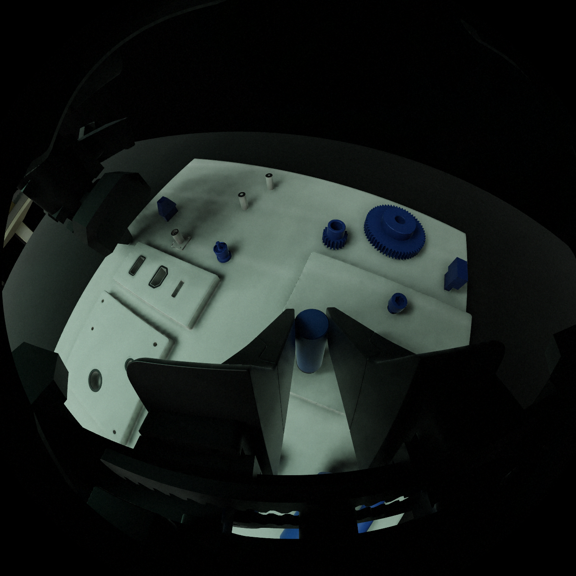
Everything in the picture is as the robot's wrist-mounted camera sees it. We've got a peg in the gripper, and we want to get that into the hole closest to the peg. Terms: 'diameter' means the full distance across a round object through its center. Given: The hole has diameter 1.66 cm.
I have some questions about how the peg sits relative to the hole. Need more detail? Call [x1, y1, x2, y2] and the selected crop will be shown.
[260, 300, 360, 400]
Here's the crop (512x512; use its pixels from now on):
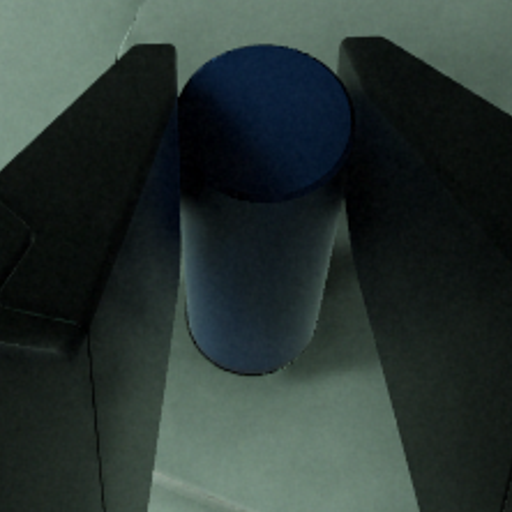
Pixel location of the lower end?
[252, 314]
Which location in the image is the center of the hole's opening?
[252, 310]
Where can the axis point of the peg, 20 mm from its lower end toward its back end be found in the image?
[256, 251]
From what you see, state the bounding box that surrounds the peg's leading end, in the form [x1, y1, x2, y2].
[188, 256, 316, 374]
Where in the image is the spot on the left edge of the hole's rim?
[186, 312]
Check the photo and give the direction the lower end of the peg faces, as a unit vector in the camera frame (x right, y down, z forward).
[0.06, 0.62, 0.78]
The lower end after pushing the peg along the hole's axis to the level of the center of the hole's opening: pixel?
[250, 322]
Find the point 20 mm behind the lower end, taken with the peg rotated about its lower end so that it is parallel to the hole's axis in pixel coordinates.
[259, 288]
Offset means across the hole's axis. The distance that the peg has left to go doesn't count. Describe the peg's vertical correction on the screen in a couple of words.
Move it up
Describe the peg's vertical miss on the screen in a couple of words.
Too far down
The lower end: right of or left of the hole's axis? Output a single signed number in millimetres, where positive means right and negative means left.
0
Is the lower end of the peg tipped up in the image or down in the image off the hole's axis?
Down
